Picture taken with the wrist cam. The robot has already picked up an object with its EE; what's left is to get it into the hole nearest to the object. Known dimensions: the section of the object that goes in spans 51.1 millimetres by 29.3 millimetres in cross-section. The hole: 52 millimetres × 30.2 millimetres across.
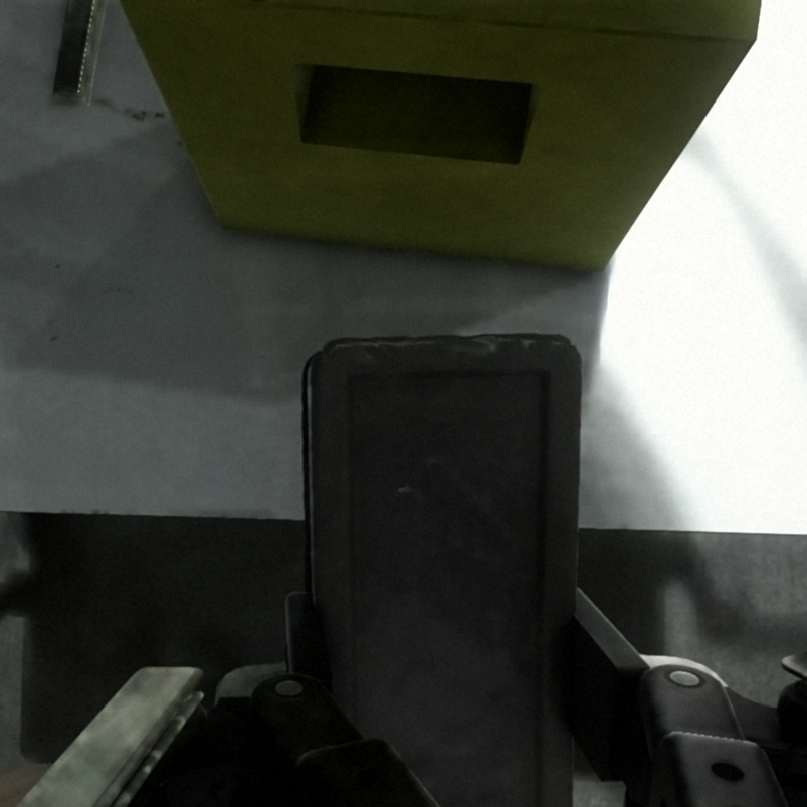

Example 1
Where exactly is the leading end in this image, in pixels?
x=430, y=337

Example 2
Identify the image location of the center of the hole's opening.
x=410, y=116

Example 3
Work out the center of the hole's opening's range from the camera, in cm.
20.1 cm

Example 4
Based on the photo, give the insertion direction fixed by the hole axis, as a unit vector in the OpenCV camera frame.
[0.17, -0.98, 0.08]

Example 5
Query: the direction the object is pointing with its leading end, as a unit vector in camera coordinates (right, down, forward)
[-0.03, -0.99, -0.12]

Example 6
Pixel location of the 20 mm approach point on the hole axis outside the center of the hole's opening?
x=396, y=203

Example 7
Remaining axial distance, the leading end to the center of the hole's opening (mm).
53 mm

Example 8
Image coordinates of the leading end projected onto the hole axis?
x=371, y=350

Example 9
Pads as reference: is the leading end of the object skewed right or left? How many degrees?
1 degree left

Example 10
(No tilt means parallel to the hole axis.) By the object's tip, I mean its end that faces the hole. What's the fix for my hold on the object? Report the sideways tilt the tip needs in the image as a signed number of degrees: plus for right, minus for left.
10°

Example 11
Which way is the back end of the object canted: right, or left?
It's canted right.

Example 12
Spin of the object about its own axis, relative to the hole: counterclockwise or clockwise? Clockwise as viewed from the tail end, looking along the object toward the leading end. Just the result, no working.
clockwise

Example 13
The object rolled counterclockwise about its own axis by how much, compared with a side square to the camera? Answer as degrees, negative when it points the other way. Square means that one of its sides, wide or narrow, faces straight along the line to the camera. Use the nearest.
-10

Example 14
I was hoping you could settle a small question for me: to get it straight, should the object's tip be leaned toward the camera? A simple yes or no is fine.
No

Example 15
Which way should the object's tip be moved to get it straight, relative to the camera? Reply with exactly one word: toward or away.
away

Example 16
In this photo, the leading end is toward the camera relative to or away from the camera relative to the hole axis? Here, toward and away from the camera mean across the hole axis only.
toward

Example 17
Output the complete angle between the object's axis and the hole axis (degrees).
16
